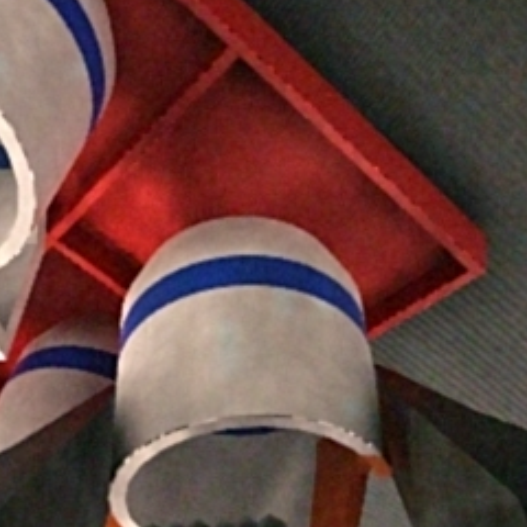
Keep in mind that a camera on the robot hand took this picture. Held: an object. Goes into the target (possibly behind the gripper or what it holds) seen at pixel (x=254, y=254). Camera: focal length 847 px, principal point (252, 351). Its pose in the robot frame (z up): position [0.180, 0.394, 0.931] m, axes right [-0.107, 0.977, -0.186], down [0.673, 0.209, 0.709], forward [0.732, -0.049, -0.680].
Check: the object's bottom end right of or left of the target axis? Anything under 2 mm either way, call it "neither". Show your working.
Leading end at (240, 293), target at (254, 254)
Gap along the axis ≈ 14.4 mm
Pushed straight in, it lands at (252, 255)
Its miss has a component of 2.2 px left
Scale that way ≈ 3.94 px/mm
Offset = 2.2 / 3.94 = 0.6 mm
Answer: neither
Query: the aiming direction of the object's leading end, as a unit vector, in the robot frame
[-0.02, -0.24, -0.97]
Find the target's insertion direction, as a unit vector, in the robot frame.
[0.00, 0.00, -1.00]
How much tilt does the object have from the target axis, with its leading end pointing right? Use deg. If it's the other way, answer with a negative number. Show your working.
Leading end at (240, 293)
50 mm back along its center line: (250, 466)
If it were straight, that would be at (192, 457)
The difference has a component of 58.2 px right
At about 4.93 px/mm, that's 58.2 / 4.93 = 11.8 mm
Its rear end leans asin(11.8 / 50) = 14° that way, so its leading end points left
Answer: -14
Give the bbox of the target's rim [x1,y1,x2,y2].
[56, 54, 470, 394]
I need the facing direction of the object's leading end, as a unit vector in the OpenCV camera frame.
[-0.05, -0.75, 0.66]
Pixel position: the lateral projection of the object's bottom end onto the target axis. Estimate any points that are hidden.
(243, 292)
